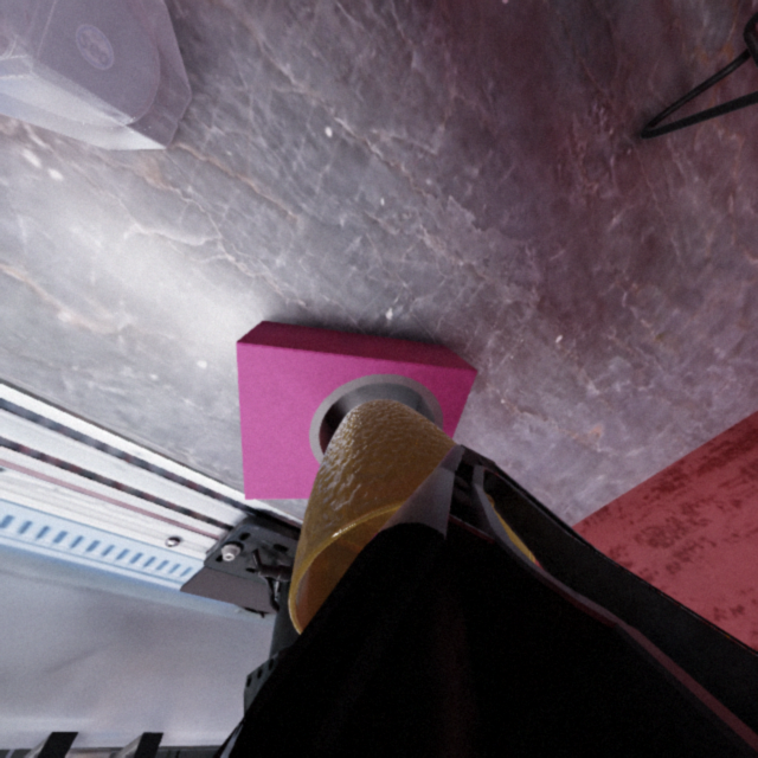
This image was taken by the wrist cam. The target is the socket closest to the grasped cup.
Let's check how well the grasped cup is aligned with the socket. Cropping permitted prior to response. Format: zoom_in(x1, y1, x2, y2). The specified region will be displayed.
zoom_in(250, 380, 460, 590)
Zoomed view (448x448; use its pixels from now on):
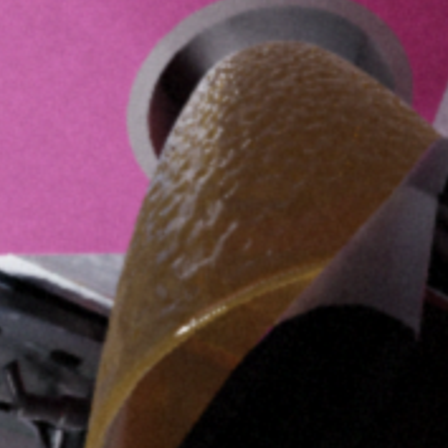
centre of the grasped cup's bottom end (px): (277, 120)
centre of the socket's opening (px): (276, 117)
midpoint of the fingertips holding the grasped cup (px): (360, 348)
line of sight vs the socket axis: 40°
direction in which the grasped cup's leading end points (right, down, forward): [-0.14, -0.35, 0.93]
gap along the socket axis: 3.0 mm
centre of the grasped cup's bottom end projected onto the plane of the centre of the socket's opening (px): (275, 113)
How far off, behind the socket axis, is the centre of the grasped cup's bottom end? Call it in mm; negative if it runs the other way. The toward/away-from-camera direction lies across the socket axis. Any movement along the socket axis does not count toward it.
-1.4
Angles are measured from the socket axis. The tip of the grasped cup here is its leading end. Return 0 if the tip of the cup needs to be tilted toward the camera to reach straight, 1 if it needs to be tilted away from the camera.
0
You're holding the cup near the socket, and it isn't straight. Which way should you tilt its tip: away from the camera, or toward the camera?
toward
